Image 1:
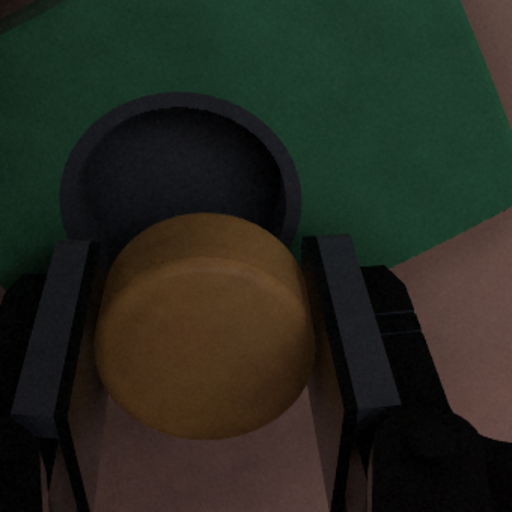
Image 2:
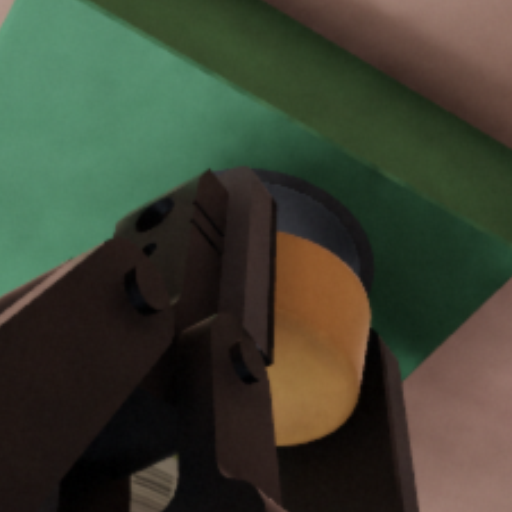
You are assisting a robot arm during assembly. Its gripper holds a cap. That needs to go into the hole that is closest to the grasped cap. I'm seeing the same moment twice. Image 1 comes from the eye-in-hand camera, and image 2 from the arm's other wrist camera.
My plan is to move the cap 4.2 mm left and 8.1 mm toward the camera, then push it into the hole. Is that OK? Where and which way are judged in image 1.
No. Swing the cap's back end 5 degrees away from the camera, pivoting on its leading end. Then make that move, and guide it straight in.
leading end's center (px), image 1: (205, 301)
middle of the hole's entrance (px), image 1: (180, 207)
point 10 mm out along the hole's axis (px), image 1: (178, 235)
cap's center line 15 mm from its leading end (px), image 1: (205, 353)
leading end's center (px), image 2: (272, 299)
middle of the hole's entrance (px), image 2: (256, 263)
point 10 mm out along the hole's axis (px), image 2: (248, 304)
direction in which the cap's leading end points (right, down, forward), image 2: [0.17, -0.58, 0.80]
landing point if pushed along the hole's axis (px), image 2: (284, 230)
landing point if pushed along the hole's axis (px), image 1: (204, 249)
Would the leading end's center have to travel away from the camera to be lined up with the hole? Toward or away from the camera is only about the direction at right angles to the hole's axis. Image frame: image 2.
yes
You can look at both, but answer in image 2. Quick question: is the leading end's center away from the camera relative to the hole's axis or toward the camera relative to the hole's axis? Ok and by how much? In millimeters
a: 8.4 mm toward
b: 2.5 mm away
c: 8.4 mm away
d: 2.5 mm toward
a
